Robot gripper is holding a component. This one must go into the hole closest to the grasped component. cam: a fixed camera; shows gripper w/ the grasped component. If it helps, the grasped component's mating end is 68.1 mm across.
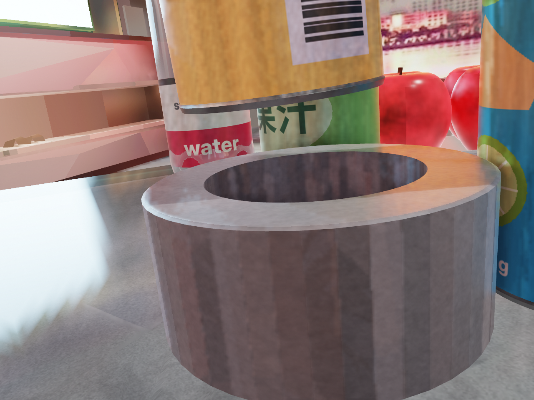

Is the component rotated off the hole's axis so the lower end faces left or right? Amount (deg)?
3 degrees right

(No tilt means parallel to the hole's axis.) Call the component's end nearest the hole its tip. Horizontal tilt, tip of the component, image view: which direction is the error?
Right

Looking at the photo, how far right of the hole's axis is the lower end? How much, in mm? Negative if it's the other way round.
-8.3

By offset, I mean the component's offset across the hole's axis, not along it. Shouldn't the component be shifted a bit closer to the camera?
Yes

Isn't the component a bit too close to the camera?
No

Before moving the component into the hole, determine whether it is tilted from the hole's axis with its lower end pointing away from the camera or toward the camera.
away

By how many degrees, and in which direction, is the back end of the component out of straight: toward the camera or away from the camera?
2°, toward the camera
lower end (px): [281, 96]
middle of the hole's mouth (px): [312, 171]
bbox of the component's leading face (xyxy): [180, 81, 385, 114]
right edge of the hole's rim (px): [422, 162]
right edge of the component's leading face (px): [383, 81]
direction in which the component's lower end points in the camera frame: [0.14, 0.95, 0.29]
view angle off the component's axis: 86 degrees
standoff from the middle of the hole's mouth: 24.7 mm
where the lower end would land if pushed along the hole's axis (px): [287, 168]
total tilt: 3 degrees
